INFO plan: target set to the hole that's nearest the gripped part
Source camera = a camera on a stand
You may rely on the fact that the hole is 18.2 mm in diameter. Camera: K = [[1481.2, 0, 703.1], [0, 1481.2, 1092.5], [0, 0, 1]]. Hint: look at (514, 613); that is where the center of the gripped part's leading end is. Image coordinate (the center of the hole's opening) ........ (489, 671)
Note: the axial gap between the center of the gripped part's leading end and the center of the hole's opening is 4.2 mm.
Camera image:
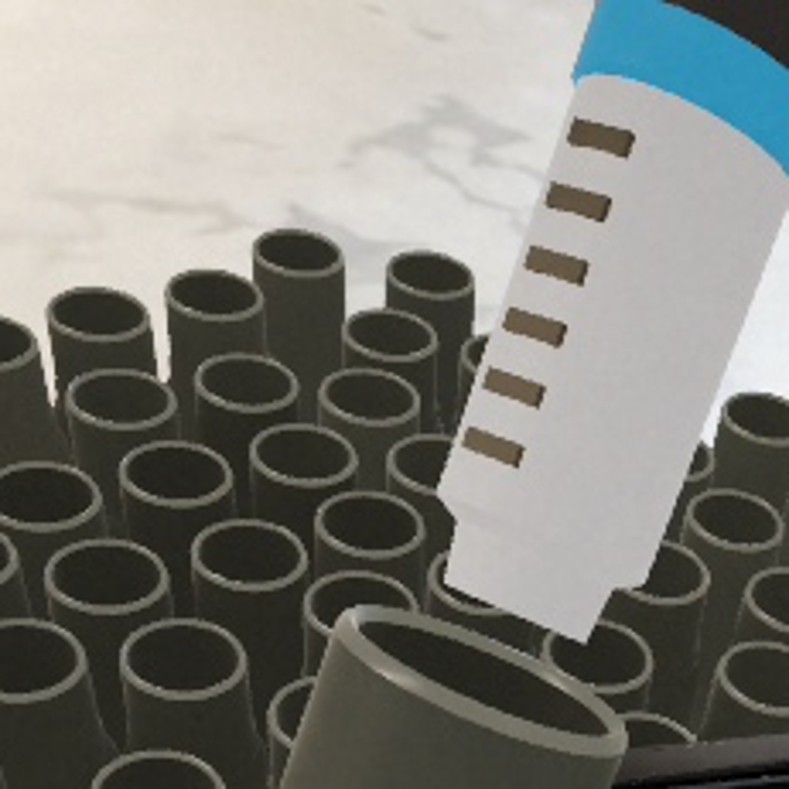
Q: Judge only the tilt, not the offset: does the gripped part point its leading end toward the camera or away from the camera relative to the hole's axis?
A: toward
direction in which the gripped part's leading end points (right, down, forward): [-0.38, 0.89, 0.25]
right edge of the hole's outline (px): (616, 725)
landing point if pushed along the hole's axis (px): (492, 672)
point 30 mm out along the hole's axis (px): (662, 202)
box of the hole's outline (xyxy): [357, 611, 615, 733]
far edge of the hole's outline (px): (499, 646)
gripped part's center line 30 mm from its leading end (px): (685, 143)
